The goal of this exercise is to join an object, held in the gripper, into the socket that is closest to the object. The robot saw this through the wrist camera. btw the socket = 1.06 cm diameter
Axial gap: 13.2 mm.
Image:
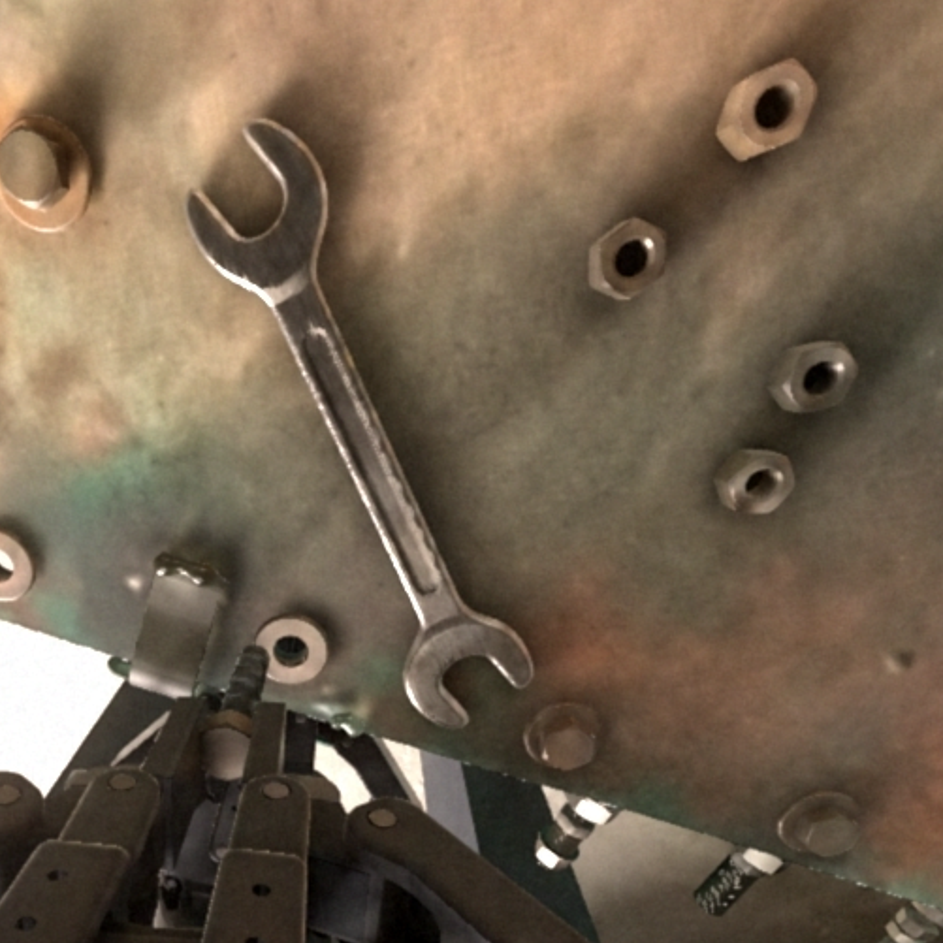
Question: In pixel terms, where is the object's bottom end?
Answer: [254, 657]

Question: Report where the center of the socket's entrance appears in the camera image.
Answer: [290, 651]

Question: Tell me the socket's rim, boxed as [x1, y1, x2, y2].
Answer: [272, 635, 308, 667]

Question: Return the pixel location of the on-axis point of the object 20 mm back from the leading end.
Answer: [244, 693]

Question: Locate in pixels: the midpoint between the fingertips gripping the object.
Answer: [232, 736]

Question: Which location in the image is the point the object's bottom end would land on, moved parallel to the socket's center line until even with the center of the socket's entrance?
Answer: [261, 637]

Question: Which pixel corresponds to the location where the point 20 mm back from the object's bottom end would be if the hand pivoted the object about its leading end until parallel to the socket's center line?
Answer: [243, 691]

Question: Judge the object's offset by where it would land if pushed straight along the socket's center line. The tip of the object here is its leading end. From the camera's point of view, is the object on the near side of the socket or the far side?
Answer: The near side.

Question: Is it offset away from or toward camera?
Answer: Toward

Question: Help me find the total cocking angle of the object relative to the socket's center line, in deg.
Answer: 1
